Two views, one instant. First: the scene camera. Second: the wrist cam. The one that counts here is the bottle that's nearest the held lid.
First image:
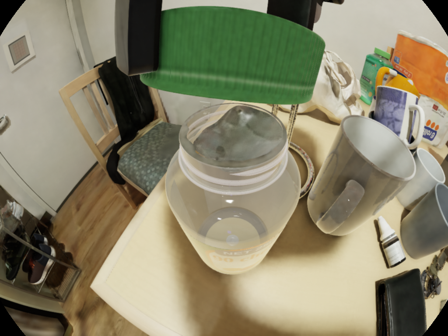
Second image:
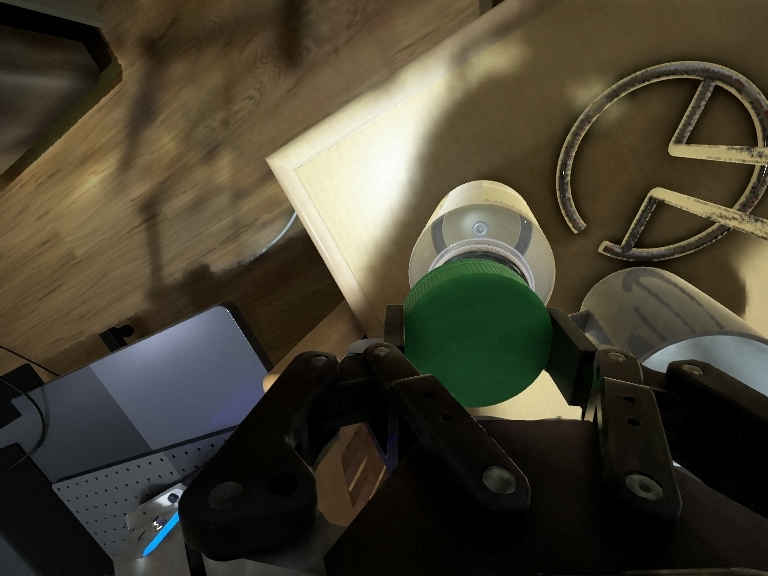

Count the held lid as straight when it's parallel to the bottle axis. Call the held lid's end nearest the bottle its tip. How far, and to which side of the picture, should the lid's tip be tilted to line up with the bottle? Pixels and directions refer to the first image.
8° to the right

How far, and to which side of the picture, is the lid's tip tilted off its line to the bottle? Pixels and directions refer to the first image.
8° to the left

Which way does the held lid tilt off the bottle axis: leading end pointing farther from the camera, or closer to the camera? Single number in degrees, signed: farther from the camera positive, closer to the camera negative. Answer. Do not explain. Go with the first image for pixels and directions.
-9

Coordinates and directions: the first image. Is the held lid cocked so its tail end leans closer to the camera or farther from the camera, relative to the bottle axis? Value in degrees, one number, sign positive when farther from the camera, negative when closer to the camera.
9

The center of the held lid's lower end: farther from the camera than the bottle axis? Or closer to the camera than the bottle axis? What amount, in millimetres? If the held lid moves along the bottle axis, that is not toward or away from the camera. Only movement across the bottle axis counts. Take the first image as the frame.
Closer, 4 mm

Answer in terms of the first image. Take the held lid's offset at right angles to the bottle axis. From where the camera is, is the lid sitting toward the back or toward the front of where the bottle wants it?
front

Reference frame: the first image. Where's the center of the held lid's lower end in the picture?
(227, 75)

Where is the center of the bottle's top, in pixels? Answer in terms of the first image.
(233, 127)

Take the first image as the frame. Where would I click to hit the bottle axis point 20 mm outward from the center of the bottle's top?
(232, 85)

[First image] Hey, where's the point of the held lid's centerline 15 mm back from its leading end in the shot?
(232, 34)

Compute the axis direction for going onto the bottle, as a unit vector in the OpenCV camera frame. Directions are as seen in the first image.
[0.04, 0.67, 0.74]

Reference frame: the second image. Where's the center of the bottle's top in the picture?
(478, 298)

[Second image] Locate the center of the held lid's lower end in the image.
(467, 324)

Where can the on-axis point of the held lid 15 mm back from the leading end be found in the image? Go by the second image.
(474, 340)

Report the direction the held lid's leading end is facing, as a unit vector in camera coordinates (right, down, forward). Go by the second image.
[0.02, -0.35, 0.94]

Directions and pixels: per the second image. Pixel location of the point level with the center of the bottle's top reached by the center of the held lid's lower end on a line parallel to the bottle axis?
(469, 301)

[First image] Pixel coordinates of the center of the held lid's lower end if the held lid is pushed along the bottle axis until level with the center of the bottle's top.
(228, 132)
